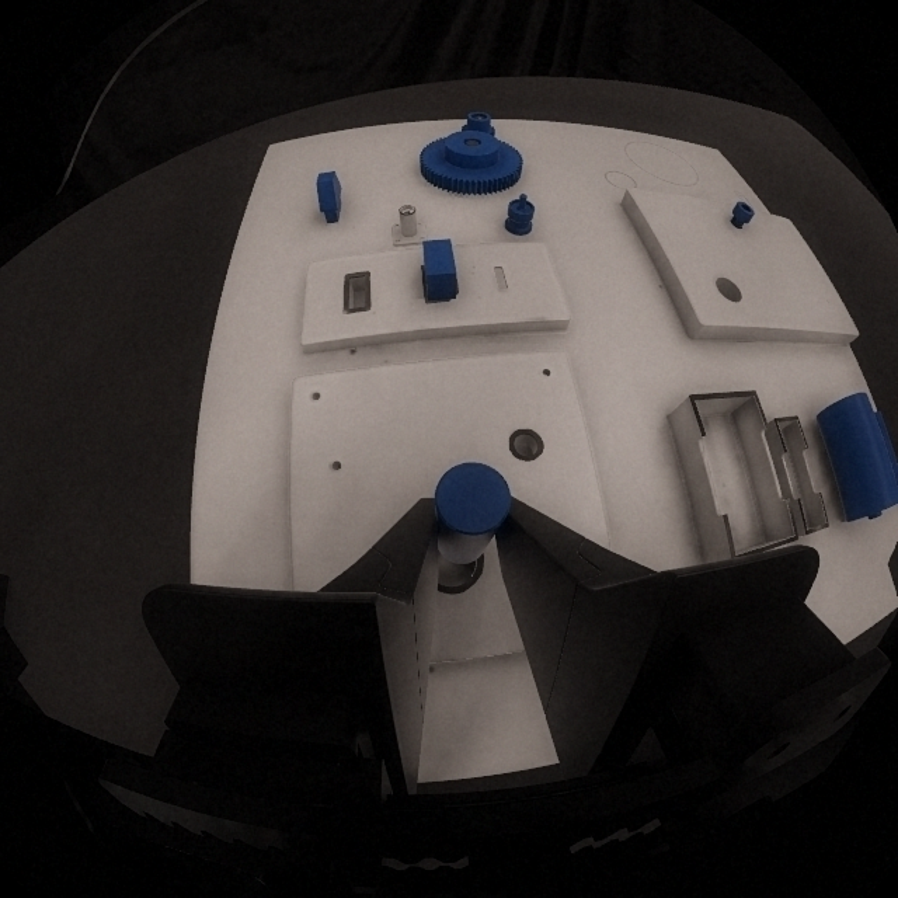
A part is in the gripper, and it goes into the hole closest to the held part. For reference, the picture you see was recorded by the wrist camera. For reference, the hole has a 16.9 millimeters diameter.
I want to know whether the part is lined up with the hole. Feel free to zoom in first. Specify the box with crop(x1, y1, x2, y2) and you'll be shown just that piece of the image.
crop(370, 480, 530, 640)
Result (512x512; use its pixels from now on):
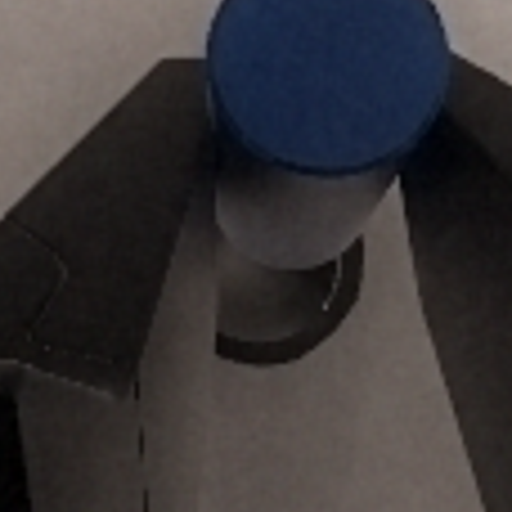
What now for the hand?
Tilt the part's top 2 degrees toward the bottom of the picture, pivoting on its bottom. Shift the part 3.3 mm to the left and 6.6 mm toward the bottom of the picture. Then guide it straight in.
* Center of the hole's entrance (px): x=258, y=260
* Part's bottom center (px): x=291, y=191
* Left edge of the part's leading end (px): x=210, y=190
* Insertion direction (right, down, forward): [0.00, 0.34, 0.94]
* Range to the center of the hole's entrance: 14.1 cm
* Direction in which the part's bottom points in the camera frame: [-0.02, 0.38, 0.92]
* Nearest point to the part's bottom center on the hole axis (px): x=259, y=255
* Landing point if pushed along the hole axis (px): x=290, y=197
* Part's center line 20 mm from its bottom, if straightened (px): x=298, y=159
